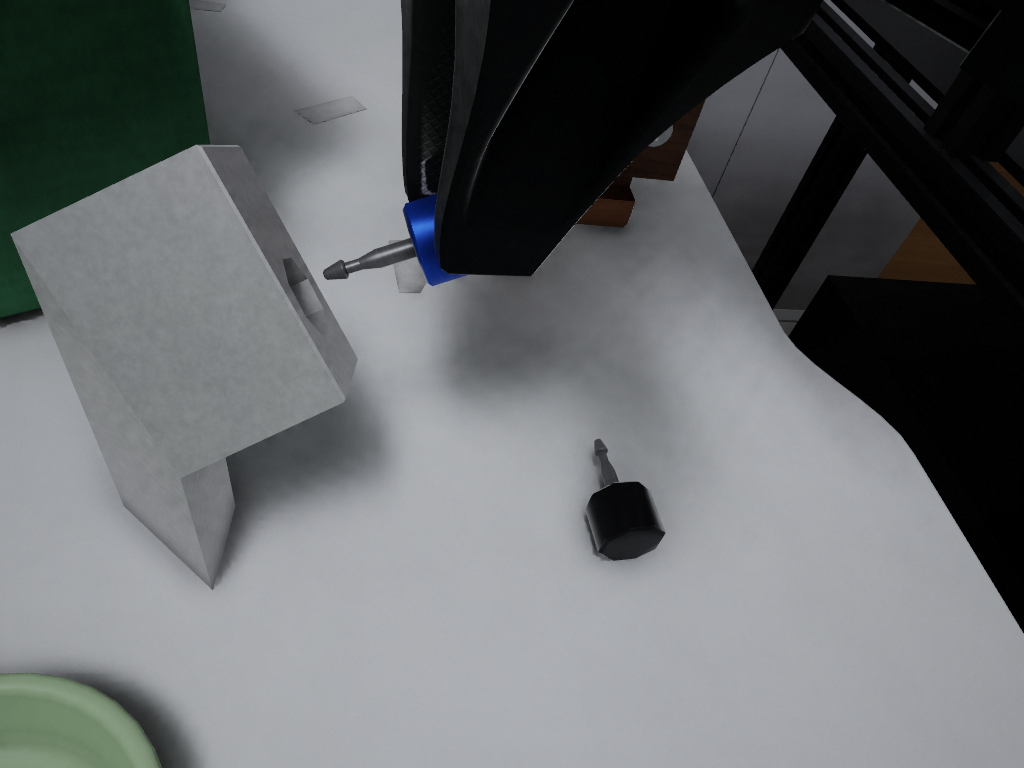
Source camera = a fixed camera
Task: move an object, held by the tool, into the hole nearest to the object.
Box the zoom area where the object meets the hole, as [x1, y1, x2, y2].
[250, 170, 520, 440]
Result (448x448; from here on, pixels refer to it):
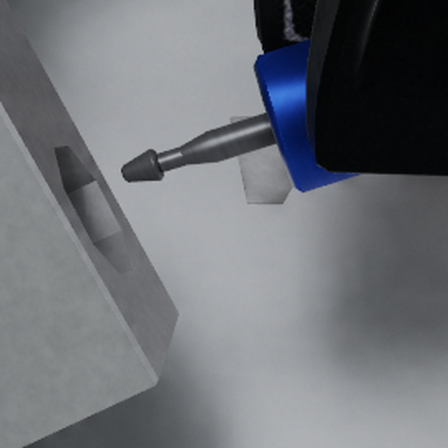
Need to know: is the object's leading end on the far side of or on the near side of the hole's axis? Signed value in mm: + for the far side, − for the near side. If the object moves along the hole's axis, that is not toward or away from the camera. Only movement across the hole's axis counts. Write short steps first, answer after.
Leading end at (123, 174), hole at (94, 210)
Gap along the axis ≈ 3.4 mm
Pushed straight in, it lands at (98, 186)
Its miss has a component of 14.5 px to the far side
Scale that way ≈ 1.87 px/mm
Offset = 14.5 / 1.87 = 7.8 mm
Final answer: 7.8
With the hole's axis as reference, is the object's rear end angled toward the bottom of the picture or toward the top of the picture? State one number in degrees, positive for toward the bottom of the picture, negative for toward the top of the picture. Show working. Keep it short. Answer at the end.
Leading end at (123, 174)
20 mm back along its center line: (278, 126)
If it were straight, that would be at (269, 105)
The difference has a component of 22.1 px toward the bottom of the picture
At about 8.36 px/mm, that's 22.1 / 8.36 = 2.6 mm
Its rear end leans asin(2.6 / 20) = 7° that way, so its leading end points toward the top of the picture
Final answer: 7
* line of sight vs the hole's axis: 77°
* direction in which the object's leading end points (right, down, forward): [-0.95, 0.30, -0.02]
